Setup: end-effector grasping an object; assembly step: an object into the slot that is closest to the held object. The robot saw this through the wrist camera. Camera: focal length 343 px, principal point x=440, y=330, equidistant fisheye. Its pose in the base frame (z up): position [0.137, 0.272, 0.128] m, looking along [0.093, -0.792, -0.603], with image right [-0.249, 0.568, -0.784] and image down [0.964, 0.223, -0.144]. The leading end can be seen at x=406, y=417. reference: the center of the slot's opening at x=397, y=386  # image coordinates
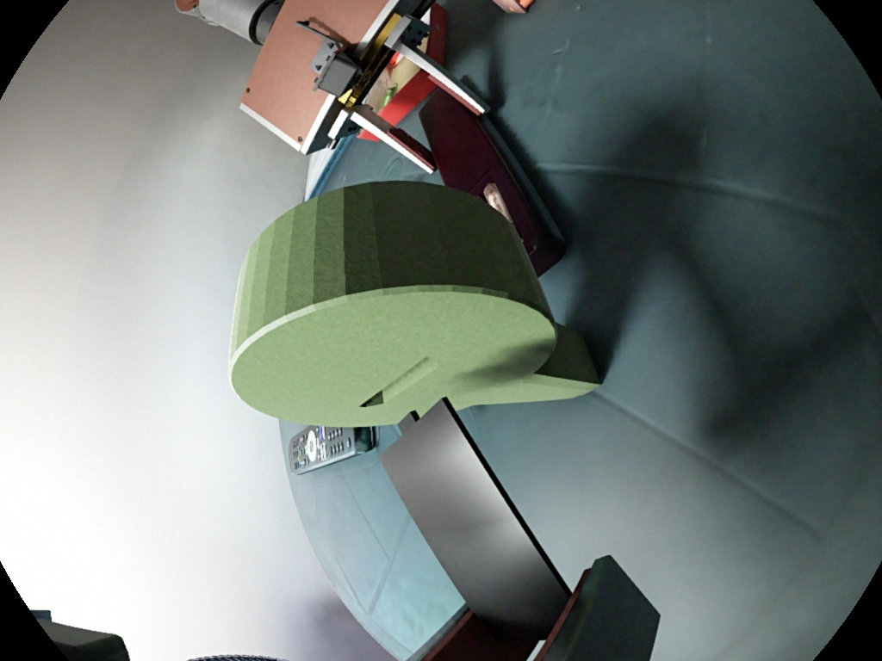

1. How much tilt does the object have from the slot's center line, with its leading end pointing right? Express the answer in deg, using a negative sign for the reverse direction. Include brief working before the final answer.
Leading end at x=406, y=417
50 mm back along its center line: x=526, y=610
If it were straight, that would be at x=451, y=640
The difference has a component of 80.2 px right
At about 4.92 px/mm, that's 80.2 / 4.92 = 16.3 mm
Its back end leans asin(16.3 / 50) = 19° that way, so its leading end points left
Final answer: -19
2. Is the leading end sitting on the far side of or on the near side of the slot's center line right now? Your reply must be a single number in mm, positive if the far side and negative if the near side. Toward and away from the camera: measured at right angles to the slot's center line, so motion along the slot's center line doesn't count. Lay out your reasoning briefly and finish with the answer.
Leading end at x=406, y=417, slot at x=397, y=386
Gap along the axis ≈ 7.4 mm
Pushed straight in, it lands at x=400, y=385
Its miss has a component of 0.4 px to the near side
Scale that way ≈ 1.48 px/mm
Offset = 0.4 / 1.48 = 0.3 mm
Final answer: -0.3
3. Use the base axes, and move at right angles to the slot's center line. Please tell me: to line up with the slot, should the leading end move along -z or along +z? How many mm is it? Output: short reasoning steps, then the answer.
Move right ≈ -0.7 mm, along [-0.37, 0.41, -0.83]
Move to the far side ≈ 0.2 mm, along [0.55, -0.62, -0.55]
z: -0.7 × -0.83 + 0.2 × -0.55 = 0.5 mm
Final answer: 0.5 mm +z
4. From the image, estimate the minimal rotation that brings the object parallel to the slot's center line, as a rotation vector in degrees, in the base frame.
[10, -12, -11]
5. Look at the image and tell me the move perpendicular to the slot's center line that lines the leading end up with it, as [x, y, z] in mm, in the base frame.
[0.4, -0.4, 0.5]
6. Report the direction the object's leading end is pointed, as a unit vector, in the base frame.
[-0.58, -0.77, 0.27]
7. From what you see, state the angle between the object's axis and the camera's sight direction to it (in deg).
77
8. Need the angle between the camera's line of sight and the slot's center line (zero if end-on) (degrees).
71
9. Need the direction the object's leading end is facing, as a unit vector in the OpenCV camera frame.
[-0.50, -0.77, 0.39]
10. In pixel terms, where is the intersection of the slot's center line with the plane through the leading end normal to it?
x=402, y=418
